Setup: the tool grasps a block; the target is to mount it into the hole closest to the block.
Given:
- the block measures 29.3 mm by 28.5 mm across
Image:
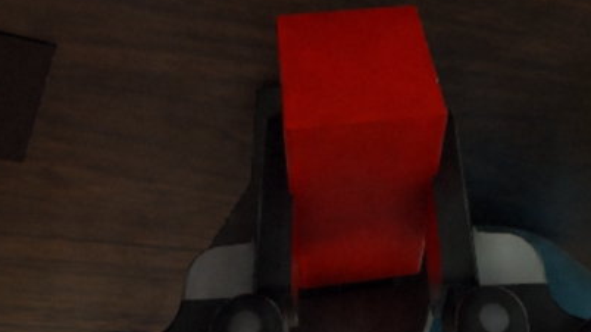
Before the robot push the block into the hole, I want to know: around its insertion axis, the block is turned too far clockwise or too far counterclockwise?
Too far clockwise
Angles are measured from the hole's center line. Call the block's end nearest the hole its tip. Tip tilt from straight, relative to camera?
6° away from the camera.
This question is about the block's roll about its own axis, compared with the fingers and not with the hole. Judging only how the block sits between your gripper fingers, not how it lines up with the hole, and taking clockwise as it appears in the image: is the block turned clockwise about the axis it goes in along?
No
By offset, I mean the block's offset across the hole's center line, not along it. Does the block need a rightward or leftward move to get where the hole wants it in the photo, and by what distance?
Leftward, 4.5 mm
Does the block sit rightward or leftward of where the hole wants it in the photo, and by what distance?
Rightward, 4.5 mm
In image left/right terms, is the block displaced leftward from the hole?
No
